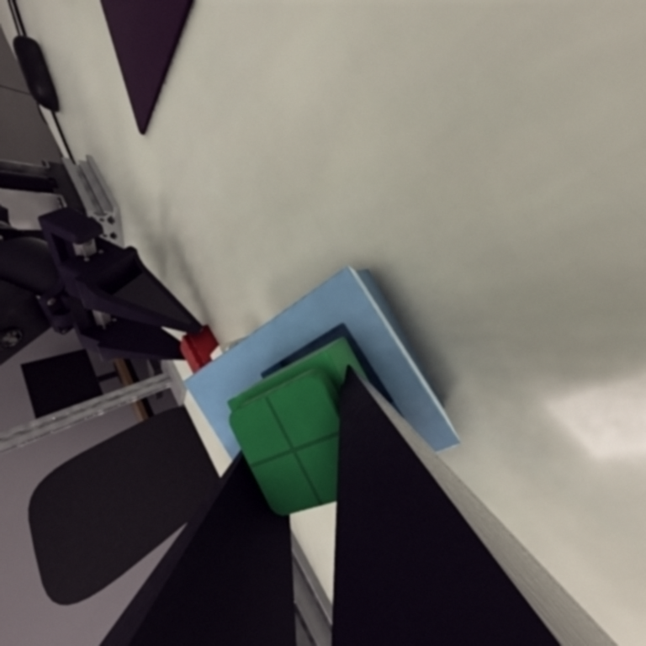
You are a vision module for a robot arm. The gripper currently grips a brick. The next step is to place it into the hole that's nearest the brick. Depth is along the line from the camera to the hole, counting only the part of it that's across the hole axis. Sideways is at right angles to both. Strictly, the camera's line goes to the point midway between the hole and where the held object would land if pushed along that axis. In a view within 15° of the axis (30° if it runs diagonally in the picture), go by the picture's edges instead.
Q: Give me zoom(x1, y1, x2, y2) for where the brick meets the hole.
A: zoom(230, 290, 460, 520)
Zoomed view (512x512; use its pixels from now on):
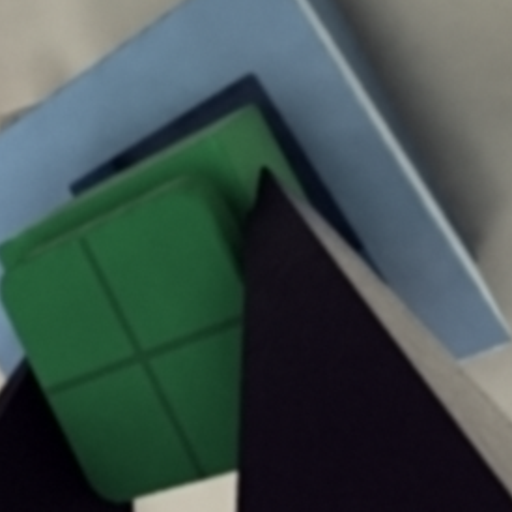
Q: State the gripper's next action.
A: Swing the brick's tail end 3 deg right, pivoting on its leading end. Twist it 3 deg counterclockwise, as seen from its tail end. Move the brick 1.7 mm toward the camera. Then slide it straight in.
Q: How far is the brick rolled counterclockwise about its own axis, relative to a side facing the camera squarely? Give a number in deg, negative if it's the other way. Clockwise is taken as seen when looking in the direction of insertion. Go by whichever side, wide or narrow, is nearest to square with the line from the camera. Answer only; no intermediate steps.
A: -29
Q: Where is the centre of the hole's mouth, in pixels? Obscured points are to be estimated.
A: [217, 234]
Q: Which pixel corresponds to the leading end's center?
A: [212, 250]
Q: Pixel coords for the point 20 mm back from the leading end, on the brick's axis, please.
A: [158, 333]
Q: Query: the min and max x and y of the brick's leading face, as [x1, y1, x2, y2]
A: [78, 102, 369, 383]
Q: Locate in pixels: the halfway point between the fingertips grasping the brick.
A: [181, 259]
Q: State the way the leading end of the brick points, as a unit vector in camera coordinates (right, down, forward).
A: [0.29, -0.10, 0.95]
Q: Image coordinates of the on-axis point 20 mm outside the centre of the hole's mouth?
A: [173, 318]
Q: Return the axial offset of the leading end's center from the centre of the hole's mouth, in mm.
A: 1.6 mm
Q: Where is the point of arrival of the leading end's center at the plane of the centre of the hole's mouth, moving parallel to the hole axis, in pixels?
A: [214, 245]
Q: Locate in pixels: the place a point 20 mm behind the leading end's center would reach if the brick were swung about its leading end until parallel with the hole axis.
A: [165, 342]
